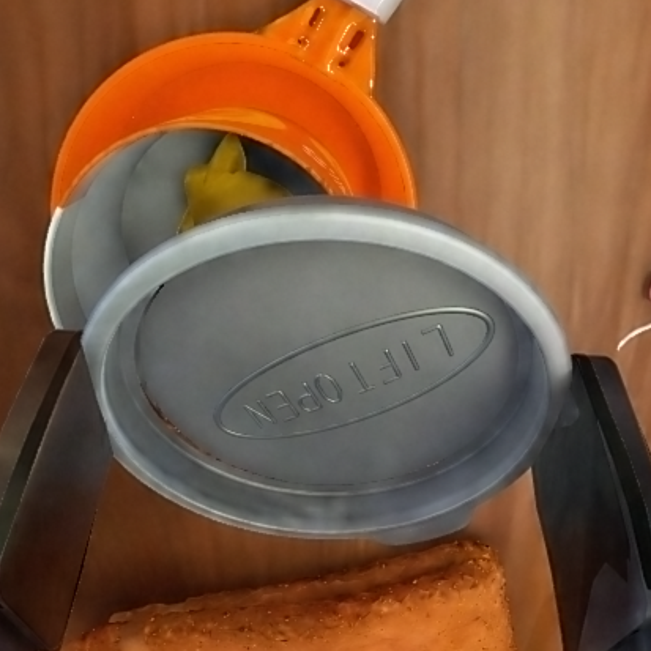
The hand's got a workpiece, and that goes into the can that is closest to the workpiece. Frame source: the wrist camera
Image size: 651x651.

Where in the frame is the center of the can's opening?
x=198, y=292
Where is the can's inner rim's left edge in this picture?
x=49, y=248
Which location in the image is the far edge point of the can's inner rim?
x=167, y=425
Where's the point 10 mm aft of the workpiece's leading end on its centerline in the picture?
x=325, y=429
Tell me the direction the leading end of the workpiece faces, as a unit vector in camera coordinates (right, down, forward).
[0.05, -0.63, 0.78]
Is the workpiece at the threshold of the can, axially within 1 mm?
no
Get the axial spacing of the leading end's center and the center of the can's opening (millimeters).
30
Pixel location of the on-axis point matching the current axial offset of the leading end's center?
x=159, y=362
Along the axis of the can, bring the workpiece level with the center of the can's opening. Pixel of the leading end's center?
x=327, y=300
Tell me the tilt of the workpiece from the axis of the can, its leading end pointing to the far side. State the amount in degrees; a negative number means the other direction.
-20
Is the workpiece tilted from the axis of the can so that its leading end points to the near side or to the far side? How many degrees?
20 degrees to the near side
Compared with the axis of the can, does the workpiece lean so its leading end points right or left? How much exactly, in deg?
5 degrees left
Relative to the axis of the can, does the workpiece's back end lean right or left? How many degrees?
5 degrees right
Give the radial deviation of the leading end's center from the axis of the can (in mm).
24
